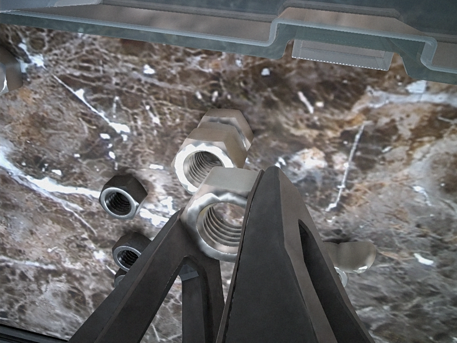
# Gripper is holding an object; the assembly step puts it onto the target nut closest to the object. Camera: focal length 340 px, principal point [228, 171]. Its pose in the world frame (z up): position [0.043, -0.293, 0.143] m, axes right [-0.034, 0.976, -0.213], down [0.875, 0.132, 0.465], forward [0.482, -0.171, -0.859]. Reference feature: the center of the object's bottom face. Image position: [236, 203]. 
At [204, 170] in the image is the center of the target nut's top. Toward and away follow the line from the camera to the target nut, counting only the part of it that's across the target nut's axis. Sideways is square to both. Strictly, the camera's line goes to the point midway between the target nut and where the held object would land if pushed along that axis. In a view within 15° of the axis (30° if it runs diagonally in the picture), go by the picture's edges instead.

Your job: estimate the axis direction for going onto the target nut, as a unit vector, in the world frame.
[0.00, 0.00, -1.00]
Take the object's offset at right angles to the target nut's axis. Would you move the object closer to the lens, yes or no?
No
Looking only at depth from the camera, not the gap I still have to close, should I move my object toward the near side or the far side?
Toward the far side.
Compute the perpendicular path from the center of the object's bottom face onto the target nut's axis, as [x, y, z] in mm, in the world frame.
[4.4, -16.8, 0.0]
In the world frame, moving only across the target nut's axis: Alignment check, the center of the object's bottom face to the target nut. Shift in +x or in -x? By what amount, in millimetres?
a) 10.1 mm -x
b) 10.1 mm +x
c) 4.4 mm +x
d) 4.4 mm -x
c
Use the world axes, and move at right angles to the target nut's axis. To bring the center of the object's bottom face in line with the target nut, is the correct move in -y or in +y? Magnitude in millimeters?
-y, 16.8 mm
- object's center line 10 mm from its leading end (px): [229, 223]
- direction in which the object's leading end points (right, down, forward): [0.22, -0.46, 0.86]
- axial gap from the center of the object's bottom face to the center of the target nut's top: 24.0 mm
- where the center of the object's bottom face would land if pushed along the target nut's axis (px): [249, 166]
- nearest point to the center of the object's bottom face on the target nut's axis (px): [182, 206]
